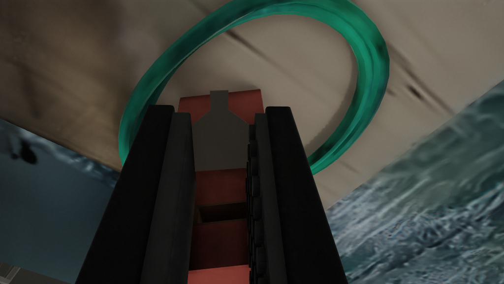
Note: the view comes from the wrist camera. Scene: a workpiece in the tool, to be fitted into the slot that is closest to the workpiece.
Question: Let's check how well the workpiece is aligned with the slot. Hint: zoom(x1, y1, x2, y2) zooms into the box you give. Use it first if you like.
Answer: zoom(150, 70, 330, 250)
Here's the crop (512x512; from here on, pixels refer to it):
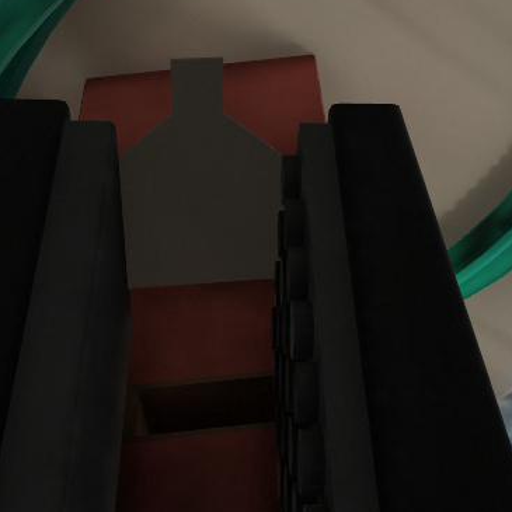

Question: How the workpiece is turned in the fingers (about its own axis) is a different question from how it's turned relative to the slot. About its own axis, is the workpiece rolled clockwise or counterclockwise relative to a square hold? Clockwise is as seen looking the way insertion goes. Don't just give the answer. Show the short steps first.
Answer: Across its leading end, its midline runs from [114, 305] to [284, 293]
Square in the fingers, that would run from [114, 299] to [285, 299]
So it's rolled about 6° counterclockwise
=> counterclockwise

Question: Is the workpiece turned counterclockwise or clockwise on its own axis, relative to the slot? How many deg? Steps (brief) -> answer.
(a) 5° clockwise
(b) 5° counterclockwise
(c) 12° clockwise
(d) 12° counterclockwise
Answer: Across its leading end, its midline runs from [114, 305] to [284, 293]
Matched to the slot, that would run from [114, 300] to [285, 298]
So it's rolled about 5° counterclockwise
=> b

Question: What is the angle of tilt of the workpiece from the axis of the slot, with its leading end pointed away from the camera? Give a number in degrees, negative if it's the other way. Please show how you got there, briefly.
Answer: Leading end at [200, 299]
10 mm back along its center line: [200, 191]
If it were straight, that would be at [179, 191]
The difference has a component of 3.2 px closer to the camera
At about 9.45 px/mm, that's 3.2 / 9.45 = 0.3 mm
Its rear end leans asin(0.3 / 10) = 2° that way, so its leading end points farther from the camera
=> +2

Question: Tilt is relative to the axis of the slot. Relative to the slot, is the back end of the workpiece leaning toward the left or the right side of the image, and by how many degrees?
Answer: Toward the right side, 8 degrees
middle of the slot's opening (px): [218, 403]
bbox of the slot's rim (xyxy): [134, 372, 301, 436]
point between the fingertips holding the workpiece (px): [200, 252]
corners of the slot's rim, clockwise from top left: [138, 389], [297, 372], [301, 418], [134, 436]
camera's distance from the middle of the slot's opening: 7.9 cm
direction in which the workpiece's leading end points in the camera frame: [-0.05, 0.76, 0.64]
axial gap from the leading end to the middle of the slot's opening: 11.6 mm
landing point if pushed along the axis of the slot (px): [221, 402]
